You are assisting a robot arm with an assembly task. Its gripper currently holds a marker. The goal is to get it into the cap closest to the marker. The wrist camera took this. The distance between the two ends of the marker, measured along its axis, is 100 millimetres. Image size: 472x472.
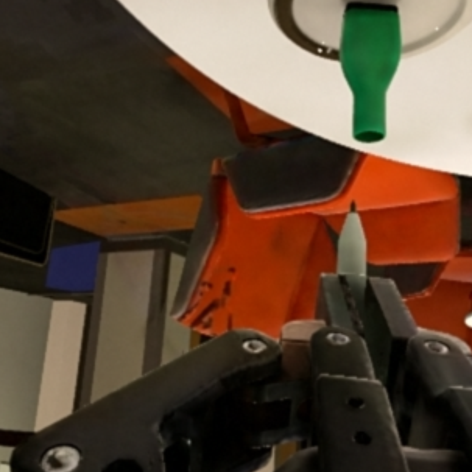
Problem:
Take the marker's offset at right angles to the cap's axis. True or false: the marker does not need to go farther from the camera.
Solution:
False
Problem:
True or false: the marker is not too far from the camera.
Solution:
True
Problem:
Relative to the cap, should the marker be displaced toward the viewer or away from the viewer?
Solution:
Away from the viewer
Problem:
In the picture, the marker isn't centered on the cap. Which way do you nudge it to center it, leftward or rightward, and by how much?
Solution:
Rightward, 5 mm
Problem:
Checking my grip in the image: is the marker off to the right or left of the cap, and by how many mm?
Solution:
Left, 5 mm
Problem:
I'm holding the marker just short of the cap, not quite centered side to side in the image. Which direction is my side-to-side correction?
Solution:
Rightward.
